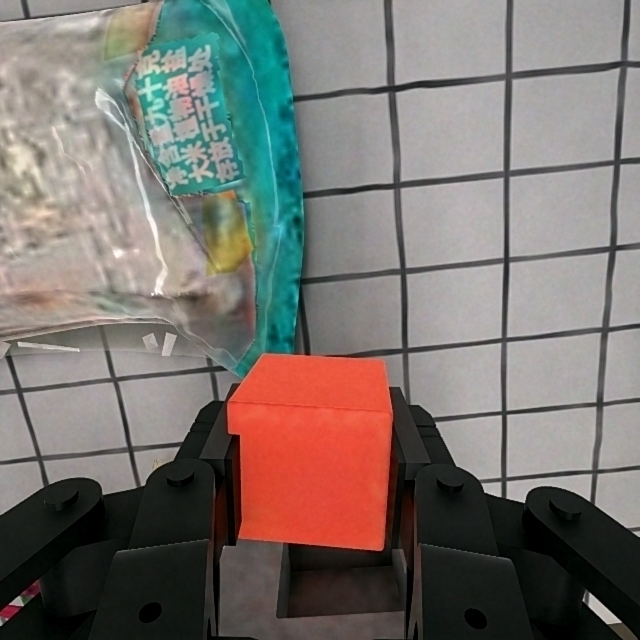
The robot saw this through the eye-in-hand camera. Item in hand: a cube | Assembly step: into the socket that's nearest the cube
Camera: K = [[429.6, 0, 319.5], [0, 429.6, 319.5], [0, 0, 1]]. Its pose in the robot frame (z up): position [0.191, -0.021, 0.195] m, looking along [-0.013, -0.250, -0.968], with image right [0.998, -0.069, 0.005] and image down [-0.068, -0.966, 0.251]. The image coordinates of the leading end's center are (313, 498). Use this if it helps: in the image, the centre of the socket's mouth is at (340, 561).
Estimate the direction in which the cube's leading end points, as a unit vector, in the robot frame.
[-0.09, -1.00, 0.02]
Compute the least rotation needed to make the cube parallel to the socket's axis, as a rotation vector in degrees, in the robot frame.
[1, 0, 5]
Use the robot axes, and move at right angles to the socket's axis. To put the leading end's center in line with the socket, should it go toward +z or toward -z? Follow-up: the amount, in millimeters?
10.5 mm -z
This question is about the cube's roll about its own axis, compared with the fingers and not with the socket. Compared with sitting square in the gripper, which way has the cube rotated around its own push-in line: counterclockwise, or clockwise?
It has rotated clockwise, by 6 degrees.
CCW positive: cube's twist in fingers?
-6°
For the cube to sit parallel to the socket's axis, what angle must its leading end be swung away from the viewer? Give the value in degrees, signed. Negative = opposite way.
1
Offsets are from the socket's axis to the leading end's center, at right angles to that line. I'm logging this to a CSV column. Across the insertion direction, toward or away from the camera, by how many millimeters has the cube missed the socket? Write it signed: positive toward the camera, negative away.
10.3
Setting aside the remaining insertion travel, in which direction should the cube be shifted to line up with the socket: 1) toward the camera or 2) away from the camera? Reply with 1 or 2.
2
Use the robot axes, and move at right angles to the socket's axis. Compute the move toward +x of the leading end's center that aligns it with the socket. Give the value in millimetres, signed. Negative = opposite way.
6.1
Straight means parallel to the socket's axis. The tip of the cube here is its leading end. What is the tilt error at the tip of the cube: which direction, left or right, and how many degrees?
Left, 5°
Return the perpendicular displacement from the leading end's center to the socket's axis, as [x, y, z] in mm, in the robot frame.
[6.1, 0.0, -10.5]
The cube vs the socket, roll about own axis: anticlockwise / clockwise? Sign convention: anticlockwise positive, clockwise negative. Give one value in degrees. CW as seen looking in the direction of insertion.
-6
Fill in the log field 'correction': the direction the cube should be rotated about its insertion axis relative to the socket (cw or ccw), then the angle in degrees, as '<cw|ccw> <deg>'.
ccw 6
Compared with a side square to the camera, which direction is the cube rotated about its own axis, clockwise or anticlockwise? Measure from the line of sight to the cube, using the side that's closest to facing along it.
Clockwise
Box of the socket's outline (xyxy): [275, 516, 413, 618]
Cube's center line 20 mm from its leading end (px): (315, 431)
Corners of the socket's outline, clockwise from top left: (285, 523), (391, 516), (413, 610), (275, 618)
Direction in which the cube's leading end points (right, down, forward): [-0.02, 0.97, 0.23]
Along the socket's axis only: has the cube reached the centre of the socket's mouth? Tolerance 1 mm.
No
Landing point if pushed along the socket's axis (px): (321, 591)
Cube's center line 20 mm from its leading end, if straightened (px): (308, 431)
